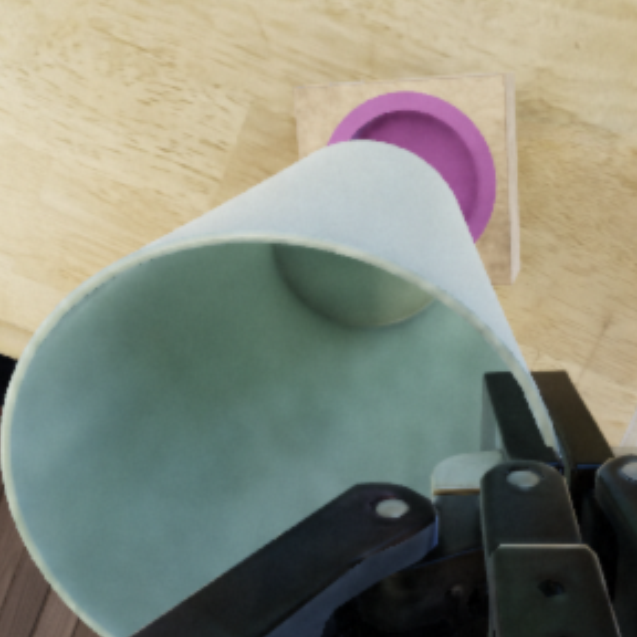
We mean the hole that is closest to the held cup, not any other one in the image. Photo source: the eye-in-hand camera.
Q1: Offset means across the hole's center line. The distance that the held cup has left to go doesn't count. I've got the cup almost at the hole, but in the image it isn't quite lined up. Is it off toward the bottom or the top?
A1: top
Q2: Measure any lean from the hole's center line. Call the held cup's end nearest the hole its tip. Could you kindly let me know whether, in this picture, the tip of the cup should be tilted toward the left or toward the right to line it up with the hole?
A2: The tip should be tilted toward the right.
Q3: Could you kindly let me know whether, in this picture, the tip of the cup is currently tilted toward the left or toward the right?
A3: The tip is tilted toward the left.
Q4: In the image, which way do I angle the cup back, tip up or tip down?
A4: Tip down
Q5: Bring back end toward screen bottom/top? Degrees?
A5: Toward screen top, 7°
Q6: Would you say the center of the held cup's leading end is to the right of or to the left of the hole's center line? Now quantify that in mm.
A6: Right, 24 mm
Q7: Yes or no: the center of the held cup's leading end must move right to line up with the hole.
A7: No
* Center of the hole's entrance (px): (406, 184)
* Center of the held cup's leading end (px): (365, 237)
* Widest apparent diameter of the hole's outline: 146 px
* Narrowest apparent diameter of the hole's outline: 139 px
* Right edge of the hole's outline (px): (478, 187)
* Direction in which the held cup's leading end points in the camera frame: [0.08, -0.43, 0.90]
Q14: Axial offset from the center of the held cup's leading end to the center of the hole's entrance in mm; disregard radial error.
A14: Unclear from this far: roughly 138 to 182 mm. A closer look would settle it.
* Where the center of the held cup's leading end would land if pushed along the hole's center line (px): (460, 166)
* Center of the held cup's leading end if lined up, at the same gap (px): (285, 263)
